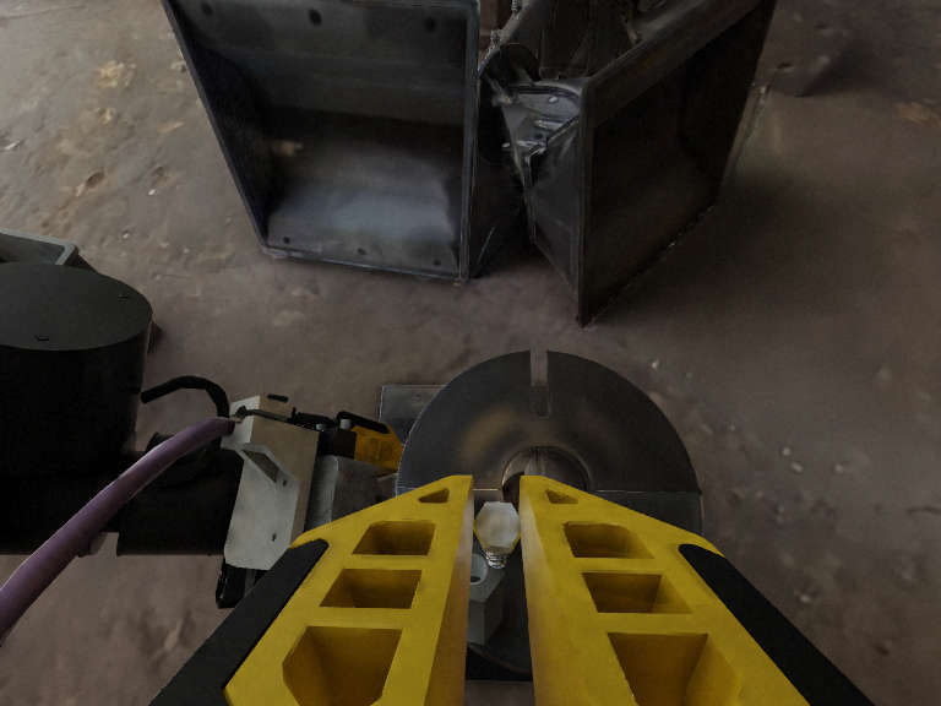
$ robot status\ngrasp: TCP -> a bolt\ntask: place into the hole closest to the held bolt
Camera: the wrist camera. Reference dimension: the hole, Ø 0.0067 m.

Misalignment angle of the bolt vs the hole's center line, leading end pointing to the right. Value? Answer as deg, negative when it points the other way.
1
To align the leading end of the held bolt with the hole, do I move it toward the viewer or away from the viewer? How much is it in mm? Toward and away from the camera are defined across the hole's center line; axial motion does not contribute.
2.6 mm toward
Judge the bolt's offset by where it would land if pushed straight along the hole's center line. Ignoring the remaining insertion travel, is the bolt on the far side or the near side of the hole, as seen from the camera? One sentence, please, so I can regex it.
It is on the far side.
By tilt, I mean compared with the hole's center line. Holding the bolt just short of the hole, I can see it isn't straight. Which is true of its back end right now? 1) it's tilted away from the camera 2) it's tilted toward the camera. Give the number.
2
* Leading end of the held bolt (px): [497, 557]
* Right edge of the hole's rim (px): [485, 568]
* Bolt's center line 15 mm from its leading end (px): [497, 537]
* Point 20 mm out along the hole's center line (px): [470, 534]
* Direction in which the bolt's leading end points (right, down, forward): [0.04, 0.67, 0.74]
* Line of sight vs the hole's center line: 20 deg
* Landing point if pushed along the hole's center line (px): [497, 558]
